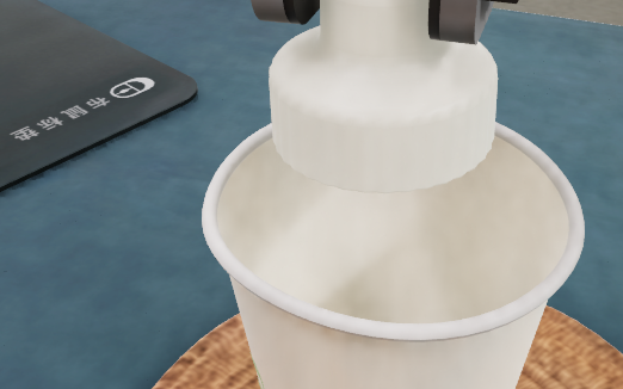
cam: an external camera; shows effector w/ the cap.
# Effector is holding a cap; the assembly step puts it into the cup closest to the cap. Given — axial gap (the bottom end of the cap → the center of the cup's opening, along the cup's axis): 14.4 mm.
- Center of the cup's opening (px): (396, 192)
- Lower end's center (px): (383, 131)
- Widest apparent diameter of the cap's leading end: 220 px
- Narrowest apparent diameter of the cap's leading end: 113 px
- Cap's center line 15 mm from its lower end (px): (383, 50)
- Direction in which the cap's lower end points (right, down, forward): [0.00, 0.75, 0.66]
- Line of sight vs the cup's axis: 54 degrees
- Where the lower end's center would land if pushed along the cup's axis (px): (382, 198)
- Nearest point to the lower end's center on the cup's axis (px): (398, 126)

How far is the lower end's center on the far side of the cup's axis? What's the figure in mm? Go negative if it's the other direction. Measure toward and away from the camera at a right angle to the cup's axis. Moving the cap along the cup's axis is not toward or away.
-1.9

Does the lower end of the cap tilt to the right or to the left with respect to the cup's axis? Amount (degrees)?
Right, 1 degree

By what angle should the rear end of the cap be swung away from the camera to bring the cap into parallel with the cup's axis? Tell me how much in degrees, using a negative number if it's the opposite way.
-1

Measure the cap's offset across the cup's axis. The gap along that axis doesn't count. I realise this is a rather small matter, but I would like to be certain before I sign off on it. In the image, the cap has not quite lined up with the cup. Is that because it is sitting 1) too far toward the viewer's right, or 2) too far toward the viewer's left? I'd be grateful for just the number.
2

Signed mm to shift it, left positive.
-2.6 mm
